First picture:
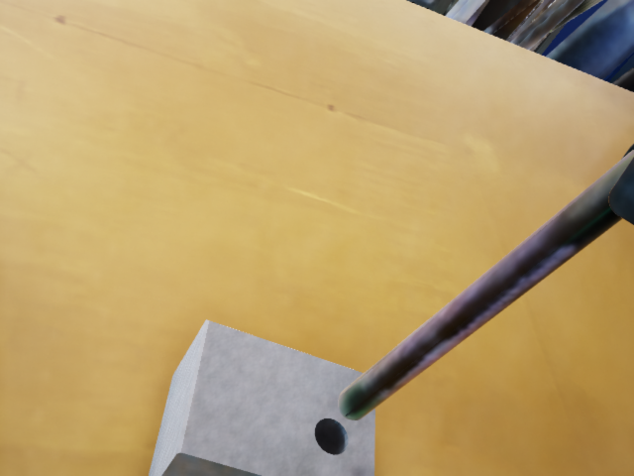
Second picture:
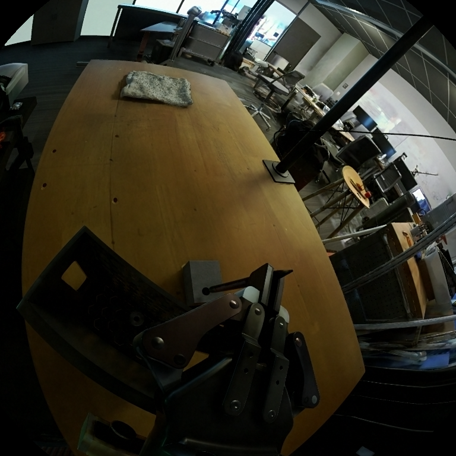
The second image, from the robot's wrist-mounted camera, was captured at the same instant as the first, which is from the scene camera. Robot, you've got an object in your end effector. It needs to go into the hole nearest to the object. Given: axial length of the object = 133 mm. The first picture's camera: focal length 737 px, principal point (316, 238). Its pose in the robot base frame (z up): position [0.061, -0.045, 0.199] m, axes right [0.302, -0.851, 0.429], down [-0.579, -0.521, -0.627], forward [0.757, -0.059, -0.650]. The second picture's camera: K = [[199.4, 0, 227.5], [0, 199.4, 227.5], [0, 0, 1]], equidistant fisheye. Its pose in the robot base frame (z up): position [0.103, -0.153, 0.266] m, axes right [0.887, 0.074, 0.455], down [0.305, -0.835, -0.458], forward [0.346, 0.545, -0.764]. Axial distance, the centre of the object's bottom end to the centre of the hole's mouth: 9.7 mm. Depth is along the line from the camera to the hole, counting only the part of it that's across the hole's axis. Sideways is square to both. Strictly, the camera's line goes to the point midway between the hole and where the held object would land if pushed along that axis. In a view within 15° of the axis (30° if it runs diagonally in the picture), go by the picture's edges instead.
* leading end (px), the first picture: (347, 408)
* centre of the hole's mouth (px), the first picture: (331, 436)
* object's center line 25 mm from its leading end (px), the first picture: (403, 364)
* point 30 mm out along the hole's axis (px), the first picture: (384, 382)
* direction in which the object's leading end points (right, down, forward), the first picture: [-0.54, 0.58, 0.61]
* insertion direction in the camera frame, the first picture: [-0.43, 0.63, 0.65]
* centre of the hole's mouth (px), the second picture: (206, 291)
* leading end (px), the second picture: (211, 289)
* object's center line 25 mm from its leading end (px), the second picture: (220, 287)
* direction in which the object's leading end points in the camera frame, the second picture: [-0.48, 0.35, 0.81]
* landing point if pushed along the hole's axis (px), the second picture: (208, 291)
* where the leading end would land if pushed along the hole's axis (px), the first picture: (332, 424)

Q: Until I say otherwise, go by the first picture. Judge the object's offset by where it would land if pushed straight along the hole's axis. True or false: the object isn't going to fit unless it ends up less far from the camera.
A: True

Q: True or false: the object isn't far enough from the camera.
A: False

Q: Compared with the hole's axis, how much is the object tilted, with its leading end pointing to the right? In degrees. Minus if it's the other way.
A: -6

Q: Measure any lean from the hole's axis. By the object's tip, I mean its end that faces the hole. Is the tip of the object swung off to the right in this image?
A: No.

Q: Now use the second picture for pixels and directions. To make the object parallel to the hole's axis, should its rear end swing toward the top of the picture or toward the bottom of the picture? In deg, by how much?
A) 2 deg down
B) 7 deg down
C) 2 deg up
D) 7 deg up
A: D

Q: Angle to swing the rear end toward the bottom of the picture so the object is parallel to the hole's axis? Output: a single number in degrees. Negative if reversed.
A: -7
